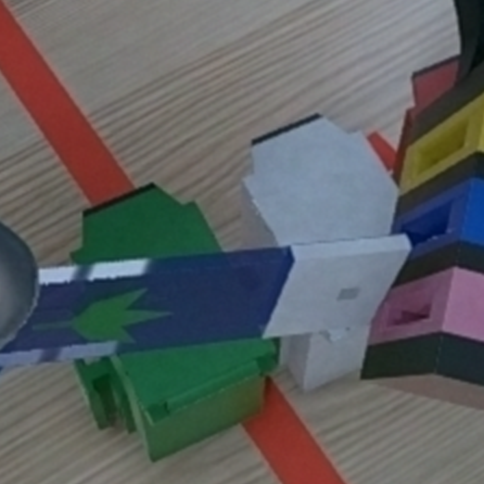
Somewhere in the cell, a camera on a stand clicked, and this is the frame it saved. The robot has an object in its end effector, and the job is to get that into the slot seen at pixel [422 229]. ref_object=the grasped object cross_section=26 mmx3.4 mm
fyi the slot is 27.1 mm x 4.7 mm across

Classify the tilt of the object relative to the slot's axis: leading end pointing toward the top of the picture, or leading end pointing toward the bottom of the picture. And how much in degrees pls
Up, 18.3°
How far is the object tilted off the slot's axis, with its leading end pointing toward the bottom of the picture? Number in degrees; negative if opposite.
-18.3
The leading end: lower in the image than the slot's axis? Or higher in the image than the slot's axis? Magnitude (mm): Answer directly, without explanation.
Lower, 11.2 mm
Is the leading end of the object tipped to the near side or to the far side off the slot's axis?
Far side
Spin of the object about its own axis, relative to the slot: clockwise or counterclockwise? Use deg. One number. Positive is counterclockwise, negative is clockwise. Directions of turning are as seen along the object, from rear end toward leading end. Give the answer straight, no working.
28.2
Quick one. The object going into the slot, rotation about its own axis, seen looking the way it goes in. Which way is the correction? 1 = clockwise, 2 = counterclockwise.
1
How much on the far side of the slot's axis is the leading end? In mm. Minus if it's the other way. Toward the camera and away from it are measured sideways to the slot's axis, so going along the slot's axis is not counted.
-5.3
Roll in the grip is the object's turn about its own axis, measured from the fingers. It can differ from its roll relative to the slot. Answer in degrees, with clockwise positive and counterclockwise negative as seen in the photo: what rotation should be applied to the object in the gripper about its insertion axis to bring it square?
+14.3°
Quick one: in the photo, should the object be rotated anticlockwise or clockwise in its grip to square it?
It should be rotated clockwise in its grip.
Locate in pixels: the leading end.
x=387, y=281
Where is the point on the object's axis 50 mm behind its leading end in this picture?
x=123, y=309
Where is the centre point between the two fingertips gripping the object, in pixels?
x=57, y=307
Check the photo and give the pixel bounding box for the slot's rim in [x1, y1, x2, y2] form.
[397, 204, 451, 250]
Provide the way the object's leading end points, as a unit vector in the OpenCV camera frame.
[0.96, -0.10, 0.27]
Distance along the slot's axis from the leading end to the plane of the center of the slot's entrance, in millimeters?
5.5 mm
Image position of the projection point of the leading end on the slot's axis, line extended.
x=395, y=222
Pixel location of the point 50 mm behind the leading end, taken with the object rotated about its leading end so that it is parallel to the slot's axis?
x=125, y=215
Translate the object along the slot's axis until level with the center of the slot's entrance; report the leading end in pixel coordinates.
x=415, y=288
